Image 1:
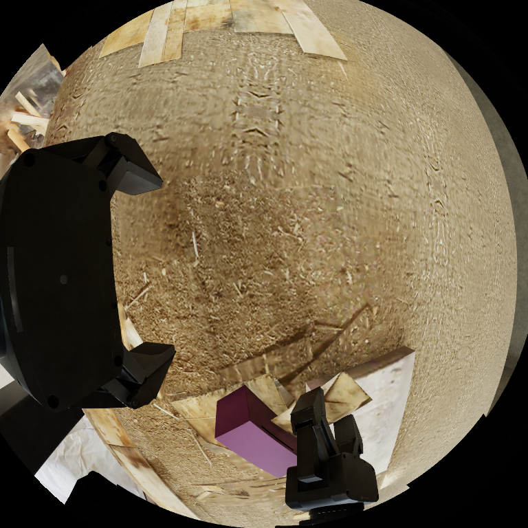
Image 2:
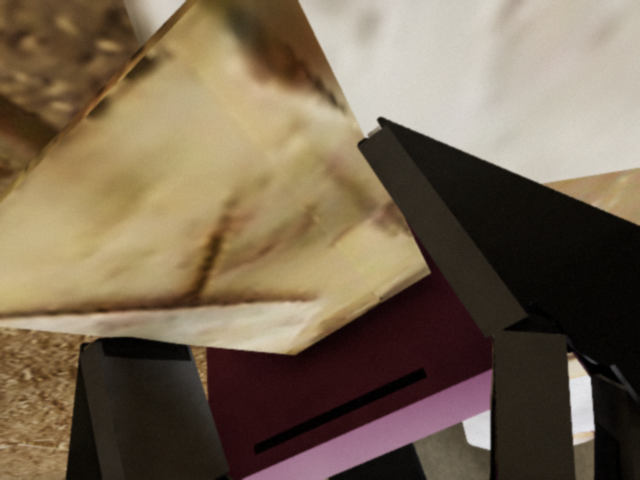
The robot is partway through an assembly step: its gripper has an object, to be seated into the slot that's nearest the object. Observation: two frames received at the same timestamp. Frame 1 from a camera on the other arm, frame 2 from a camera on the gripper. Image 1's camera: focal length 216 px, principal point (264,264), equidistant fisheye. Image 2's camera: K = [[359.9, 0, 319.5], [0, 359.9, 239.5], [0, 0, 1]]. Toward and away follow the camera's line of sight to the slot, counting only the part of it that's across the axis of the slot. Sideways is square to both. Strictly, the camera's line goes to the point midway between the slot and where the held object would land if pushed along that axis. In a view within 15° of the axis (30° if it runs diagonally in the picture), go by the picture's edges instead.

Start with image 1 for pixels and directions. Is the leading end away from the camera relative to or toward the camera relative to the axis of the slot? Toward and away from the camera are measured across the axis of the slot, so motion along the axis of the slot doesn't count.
away

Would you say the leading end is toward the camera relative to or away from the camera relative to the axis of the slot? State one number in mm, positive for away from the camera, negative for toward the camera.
34

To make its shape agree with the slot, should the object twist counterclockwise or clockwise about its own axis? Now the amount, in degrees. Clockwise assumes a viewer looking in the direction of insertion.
clockwise, 2 degrees

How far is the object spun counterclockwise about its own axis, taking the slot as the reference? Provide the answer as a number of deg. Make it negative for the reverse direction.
2

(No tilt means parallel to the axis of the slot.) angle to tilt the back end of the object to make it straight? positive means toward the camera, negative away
-11°

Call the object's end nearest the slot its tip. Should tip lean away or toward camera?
toward

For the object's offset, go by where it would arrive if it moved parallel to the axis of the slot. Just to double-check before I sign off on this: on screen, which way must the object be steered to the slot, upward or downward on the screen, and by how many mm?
Downward, 6 mm

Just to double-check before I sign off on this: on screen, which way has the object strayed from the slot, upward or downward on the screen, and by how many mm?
Upward, 6 mm

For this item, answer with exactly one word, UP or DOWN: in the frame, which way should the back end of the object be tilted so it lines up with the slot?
UP

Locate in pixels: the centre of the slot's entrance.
(278,439)

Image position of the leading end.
(285,430)

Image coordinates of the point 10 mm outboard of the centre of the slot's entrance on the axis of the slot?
(286,435)

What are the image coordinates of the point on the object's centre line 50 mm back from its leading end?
(319,412)

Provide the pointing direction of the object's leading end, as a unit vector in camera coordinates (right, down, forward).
[-0.77, 0.63, 0.10]

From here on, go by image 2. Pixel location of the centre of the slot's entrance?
(335,413)

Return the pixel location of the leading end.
(358,313)

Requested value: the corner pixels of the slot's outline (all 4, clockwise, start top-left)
(253,445), (423,367), (427,377), (254,455)

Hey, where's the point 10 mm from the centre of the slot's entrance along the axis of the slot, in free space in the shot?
(321,407)

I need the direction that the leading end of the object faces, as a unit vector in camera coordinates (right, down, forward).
[0.48, 0.36, 0.80]

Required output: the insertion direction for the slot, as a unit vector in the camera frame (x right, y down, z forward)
[0.46, 0.54, 0.71]

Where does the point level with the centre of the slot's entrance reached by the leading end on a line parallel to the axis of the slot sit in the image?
(362,317)

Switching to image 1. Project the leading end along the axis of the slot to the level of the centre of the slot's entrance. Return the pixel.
(283,431)
